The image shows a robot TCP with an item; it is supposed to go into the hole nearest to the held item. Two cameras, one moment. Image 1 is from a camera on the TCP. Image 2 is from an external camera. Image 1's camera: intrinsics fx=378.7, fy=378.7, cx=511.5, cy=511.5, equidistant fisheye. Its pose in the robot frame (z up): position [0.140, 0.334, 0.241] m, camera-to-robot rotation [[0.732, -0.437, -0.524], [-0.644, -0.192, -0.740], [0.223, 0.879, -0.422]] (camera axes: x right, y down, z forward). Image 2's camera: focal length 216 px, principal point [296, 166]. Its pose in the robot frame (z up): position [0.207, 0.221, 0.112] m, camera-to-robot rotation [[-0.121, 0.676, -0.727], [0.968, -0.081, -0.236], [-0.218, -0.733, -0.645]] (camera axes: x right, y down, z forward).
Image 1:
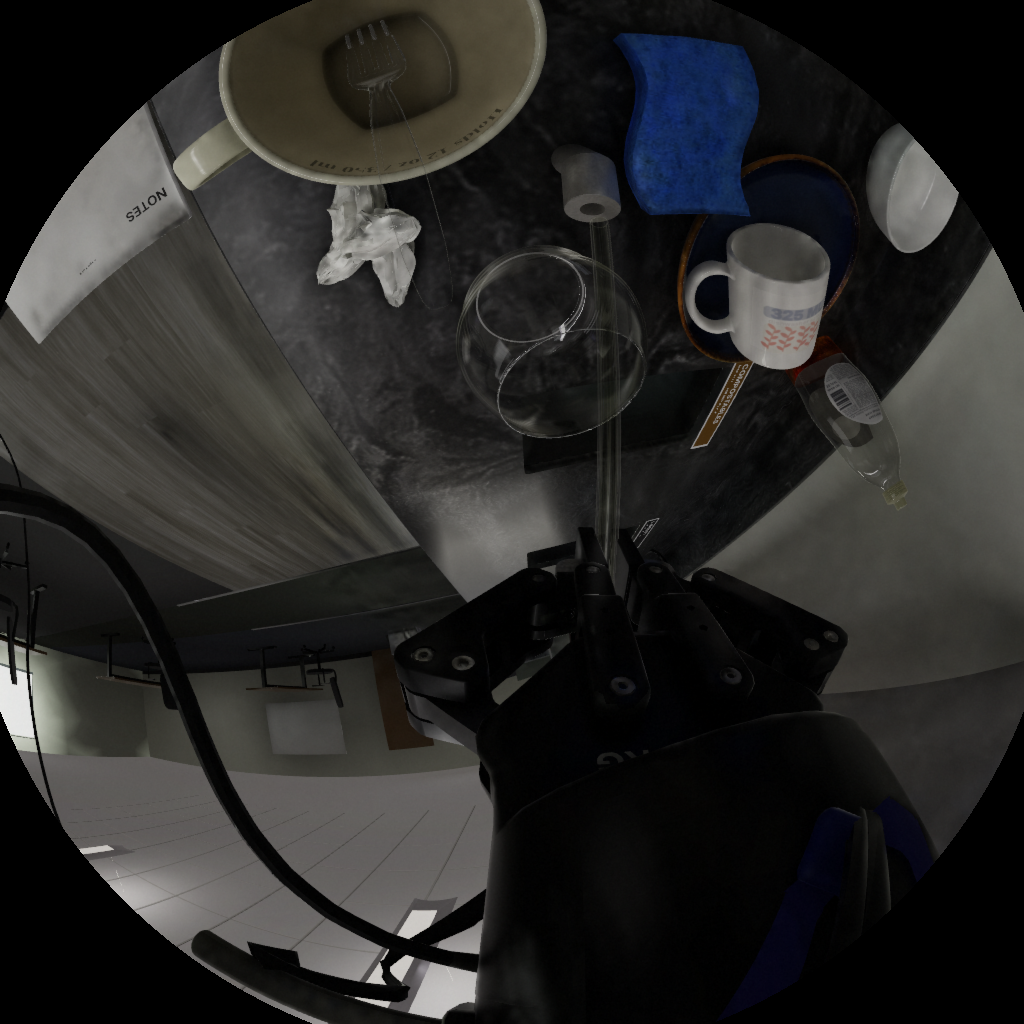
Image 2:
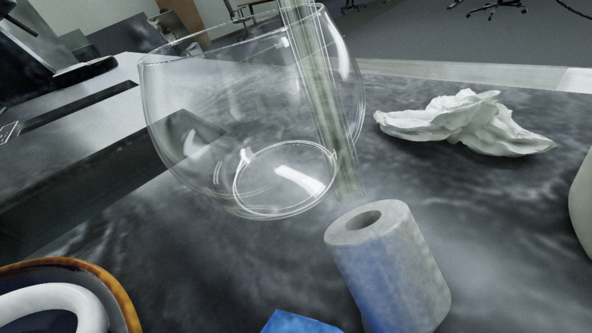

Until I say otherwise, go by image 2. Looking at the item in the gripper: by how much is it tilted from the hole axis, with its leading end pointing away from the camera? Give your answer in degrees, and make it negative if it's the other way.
7
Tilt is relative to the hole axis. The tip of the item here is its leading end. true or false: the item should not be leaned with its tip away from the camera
true
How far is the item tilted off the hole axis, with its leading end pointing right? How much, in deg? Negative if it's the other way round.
-10
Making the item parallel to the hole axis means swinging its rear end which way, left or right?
left
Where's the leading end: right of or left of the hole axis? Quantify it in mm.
0.2 mm right
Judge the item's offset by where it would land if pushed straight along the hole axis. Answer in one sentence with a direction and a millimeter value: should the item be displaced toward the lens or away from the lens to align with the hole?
It should be displaced 3.6 mm away from the lens.
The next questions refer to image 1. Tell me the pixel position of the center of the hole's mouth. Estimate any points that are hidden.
[592, 209]
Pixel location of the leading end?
[599, 222]
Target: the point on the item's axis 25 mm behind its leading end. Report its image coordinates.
[602, 256]
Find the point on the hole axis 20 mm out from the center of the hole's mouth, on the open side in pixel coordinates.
[595, 239]
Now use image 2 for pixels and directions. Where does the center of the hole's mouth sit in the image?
[362, 219]
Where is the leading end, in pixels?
[351, 196]
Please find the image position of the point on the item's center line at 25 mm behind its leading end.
[330, 123]
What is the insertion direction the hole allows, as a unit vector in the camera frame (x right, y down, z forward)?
[0.45, 0.89, 0.02]
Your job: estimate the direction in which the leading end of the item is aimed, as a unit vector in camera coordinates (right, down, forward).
[0.31, 0.94, 0.17]
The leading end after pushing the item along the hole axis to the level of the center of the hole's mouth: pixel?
[365, 223]
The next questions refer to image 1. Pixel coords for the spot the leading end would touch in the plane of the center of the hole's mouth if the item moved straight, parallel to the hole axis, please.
[597, 207]
